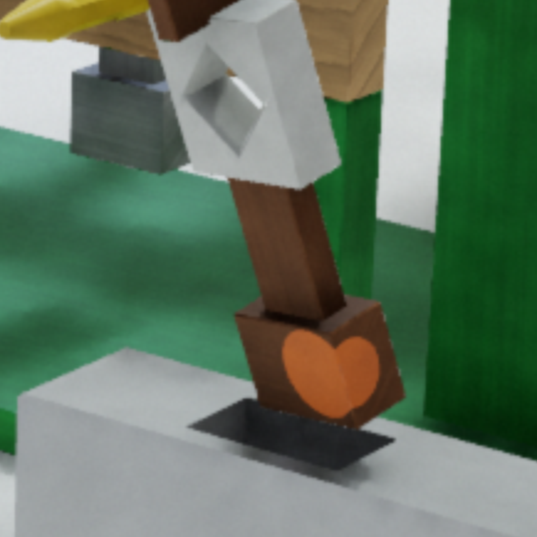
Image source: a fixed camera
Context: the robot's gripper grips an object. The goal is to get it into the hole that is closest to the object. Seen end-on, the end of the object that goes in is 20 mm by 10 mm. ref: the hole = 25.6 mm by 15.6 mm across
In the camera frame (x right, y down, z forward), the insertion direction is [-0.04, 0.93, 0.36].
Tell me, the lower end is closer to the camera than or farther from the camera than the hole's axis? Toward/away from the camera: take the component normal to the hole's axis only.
closer
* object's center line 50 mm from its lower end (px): [240, 73]
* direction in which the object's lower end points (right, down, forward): [0.26, 0.87, 0.41]
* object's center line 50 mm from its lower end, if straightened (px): [351, 53]
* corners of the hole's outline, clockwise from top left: [184, 427], [247, 397], [398, 439], [337, 471]

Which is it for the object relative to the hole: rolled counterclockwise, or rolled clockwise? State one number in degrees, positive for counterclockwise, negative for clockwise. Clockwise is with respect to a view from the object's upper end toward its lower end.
-13

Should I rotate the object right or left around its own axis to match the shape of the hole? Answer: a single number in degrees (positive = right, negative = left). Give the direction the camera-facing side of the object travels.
13

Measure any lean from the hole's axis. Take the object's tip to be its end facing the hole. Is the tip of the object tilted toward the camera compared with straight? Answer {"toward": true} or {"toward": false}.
{"toward": false}
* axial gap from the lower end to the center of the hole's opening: 6.8 mm
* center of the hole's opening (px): [291, 433]
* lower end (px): [333, 403]
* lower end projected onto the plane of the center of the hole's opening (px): [330, 448]
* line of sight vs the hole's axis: 69 deg

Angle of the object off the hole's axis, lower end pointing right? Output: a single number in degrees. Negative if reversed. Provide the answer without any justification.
17

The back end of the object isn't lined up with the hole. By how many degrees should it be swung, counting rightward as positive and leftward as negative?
+17°
